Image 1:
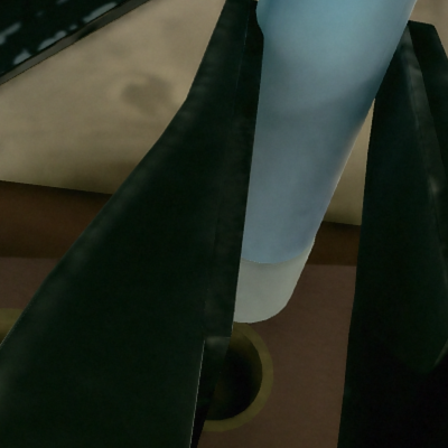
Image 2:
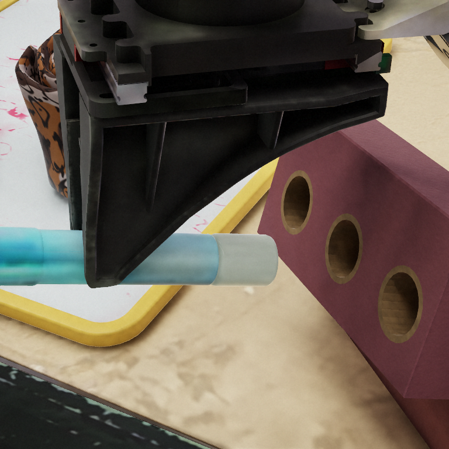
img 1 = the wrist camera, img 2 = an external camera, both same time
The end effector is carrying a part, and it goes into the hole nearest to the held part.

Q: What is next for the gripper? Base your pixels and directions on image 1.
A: Swing the part's back end 5° towards the camera, pivoting on its leading end. Move the part 10.2 mm towards the camera. Then slide it straight in.
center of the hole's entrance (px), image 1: (212, 370)
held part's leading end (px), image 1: (242, 281)
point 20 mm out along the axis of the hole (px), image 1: (222, 340)
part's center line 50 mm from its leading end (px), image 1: (289, 137)
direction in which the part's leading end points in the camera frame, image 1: [-0.12, 0.51, 0.85]
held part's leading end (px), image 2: (269, 260)
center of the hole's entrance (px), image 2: (343, 248)
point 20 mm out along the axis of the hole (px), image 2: (299, 244)
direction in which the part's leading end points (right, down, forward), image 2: [0.92, 0.03, 0.38]
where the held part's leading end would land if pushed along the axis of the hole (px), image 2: (332, 266)
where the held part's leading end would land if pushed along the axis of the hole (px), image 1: (224, 330)
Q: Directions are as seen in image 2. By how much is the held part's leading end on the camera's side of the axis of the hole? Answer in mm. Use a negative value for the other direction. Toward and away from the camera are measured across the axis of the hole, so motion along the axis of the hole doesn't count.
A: -6.8
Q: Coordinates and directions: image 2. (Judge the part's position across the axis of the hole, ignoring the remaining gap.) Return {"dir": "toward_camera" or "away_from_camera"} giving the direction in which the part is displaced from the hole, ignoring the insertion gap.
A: {"dir": "away_from_camera"}
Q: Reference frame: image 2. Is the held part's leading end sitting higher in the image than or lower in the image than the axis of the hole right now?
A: lower
